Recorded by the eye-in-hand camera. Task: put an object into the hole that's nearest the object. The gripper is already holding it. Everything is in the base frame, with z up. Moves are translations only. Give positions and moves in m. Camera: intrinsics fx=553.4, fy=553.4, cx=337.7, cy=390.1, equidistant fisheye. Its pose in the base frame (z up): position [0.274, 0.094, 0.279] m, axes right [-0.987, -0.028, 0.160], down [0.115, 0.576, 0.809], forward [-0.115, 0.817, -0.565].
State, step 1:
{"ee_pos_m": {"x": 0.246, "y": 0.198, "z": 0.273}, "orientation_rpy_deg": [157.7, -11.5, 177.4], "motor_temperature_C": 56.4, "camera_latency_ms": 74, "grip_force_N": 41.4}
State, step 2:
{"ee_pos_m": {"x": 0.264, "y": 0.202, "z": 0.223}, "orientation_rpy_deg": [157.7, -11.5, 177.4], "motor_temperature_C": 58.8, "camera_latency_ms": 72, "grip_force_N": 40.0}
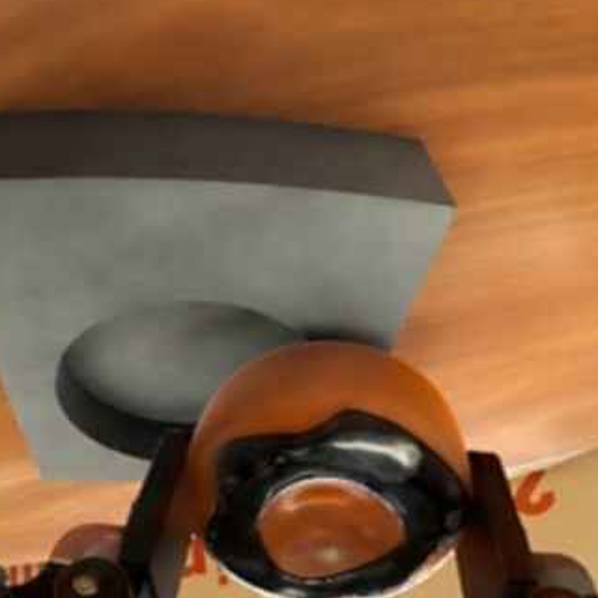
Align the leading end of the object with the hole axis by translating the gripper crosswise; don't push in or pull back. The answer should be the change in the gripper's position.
{"x": 0.031, "y": -0.005, "z": 0.000}
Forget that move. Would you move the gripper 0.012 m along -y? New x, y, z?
{"x": 0.264, "y": 0.190, "z": 0.223}
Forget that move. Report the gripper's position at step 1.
{"x": 0.246, "y": 0.198, "z": 0.273}
